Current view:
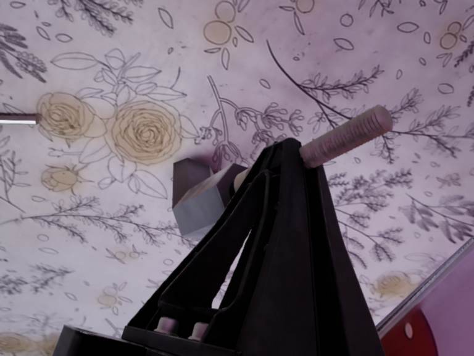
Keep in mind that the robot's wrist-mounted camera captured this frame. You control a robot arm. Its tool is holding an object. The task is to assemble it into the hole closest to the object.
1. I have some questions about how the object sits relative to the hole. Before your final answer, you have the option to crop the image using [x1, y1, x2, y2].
[180, 70, 370, 260]
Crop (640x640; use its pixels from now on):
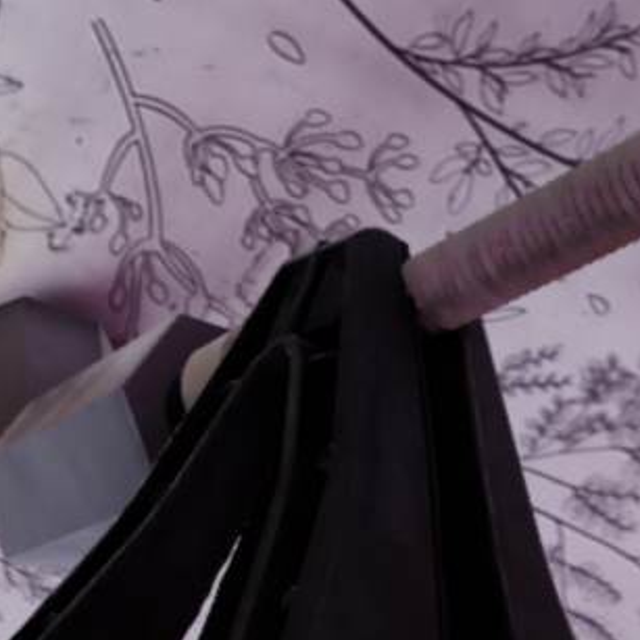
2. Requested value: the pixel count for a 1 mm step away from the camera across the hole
6.7
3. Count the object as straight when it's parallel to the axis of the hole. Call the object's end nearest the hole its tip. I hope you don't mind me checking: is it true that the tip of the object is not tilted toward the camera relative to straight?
No
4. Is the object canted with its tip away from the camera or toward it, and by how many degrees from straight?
Tip toward the camera, 8°
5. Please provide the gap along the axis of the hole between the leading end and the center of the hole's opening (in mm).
8 mm
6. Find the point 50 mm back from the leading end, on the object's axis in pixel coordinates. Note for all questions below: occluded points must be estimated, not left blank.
(571, 221)
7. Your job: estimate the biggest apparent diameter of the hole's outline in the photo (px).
126 px
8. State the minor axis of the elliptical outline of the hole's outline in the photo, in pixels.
102 px
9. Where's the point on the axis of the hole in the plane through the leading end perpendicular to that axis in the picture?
(257, 399)
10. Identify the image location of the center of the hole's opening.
(220, 416)
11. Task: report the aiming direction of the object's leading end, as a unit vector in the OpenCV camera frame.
[-0.60, 0.34, 0.72]
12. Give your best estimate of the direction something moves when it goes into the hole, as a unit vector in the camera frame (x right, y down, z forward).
[-0.51, 0.27, 0.82]
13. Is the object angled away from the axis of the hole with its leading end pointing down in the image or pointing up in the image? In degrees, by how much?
down, 1°
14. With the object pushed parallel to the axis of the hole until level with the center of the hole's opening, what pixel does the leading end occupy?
(187, 418)
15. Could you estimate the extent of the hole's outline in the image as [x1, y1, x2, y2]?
[165, 356, 272, 478]
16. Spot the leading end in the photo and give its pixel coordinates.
(223, 401)
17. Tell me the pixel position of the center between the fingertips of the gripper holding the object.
(378, 277)
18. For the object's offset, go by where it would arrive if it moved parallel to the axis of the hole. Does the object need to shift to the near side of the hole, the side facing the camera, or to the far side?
far
